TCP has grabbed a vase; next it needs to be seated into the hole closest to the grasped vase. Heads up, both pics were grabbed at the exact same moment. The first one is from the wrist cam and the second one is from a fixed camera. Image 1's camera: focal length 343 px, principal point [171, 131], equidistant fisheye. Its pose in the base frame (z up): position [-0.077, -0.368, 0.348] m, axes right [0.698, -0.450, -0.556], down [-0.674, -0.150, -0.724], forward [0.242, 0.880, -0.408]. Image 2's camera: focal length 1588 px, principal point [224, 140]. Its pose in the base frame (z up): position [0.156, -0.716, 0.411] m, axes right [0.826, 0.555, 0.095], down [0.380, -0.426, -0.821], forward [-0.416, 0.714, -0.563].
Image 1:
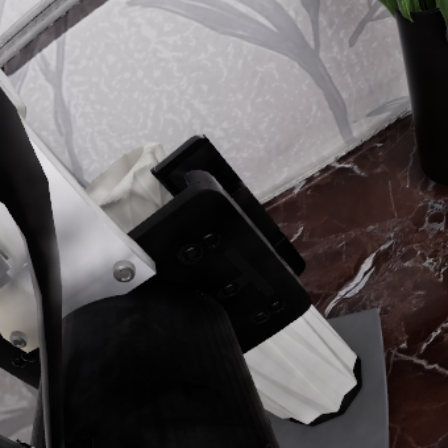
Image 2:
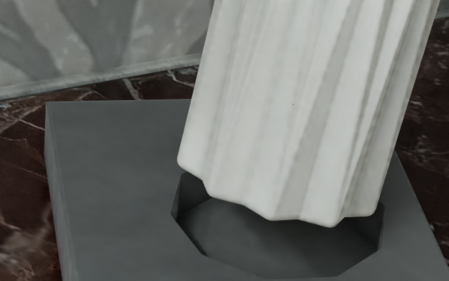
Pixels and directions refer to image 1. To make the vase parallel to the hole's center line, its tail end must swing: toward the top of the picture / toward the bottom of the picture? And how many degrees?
Down, 12 deg
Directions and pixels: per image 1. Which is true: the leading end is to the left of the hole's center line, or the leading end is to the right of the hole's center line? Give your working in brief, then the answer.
Leading end at [313, 380], hole at [314, 380]
Gap along the axis ≈ 18.1 mm
Pushed straight in, it lands at [318, 383]
Its miss has a component of 3.2 px to the right
Scale that way ≈ 1.12 px/mm
Offset = 3.2 / 1.12 = 2.9 mm
Answer: Right
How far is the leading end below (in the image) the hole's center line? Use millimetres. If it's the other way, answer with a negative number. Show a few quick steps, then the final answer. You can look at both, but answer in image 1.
Leading end at [313, 380], hole at [314, 380]
Gap along the axis ≈ 18.1 mm
Pushed straight in, it lands at [318, 383]
Its miss has a component of 4.8 px toward the bottom of the picture
Scale that way ≈ 0.99 px/mm
Offset = 4.8 / 0.99 = 4.8 mm
Answer: 4.8
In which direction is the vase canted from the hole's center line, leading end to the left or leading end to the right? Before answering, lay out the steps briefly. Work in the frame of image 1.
Leading end at [313, 380]
50 mm back along its center line: [286, 359]
If it were straight, that would be at [296, 367]
The difference has a component of 8.2 px to the left
At about 1.33 px/mm, that's 8.2 / 1.33 = 6.2 mm
Its tail end leans asin(6.2 / 50) = 7° that way, so its leading end points to the right
Answer: Right
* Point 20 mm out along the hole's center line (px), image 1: [308, 375]
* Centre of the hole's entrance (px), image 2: [279, 210]
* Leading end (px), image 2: [276, 180]
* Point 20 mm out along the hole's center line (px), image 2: [284, 170]
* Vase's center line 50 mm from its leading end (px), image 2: [308, 64]
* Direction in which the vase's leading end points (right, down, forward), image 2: [-0.23, 0.90, 0.38]
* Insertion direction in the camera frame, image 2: [-0.09, 0.82, 0.56]
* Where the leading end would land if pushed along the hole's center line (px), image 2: [271, 216]
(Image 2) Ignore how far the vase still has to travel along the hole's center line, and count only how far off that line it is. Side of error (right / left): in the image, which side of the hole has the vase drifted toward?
Left
